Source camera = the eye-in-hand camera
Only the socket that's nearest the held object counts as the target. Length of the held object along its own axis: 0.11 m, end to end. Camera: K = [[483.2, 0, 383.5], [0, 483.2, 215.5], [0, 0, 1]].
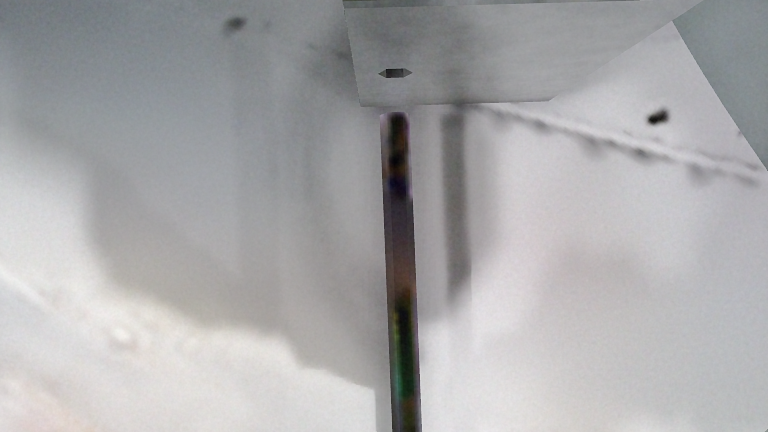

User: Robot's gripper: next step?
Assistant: Shift the held object 3.2 mm toward the viewer. Then guide it straight in.
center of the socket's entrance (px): (395, 73)
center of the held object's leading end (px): (394, 114)
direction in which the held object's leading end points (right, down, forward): [-0.04, -1.00, 0.00]
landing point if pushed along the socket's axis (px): (393, 78)
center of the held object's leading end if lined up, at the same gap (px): (396, 110)
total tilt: 0 degrees
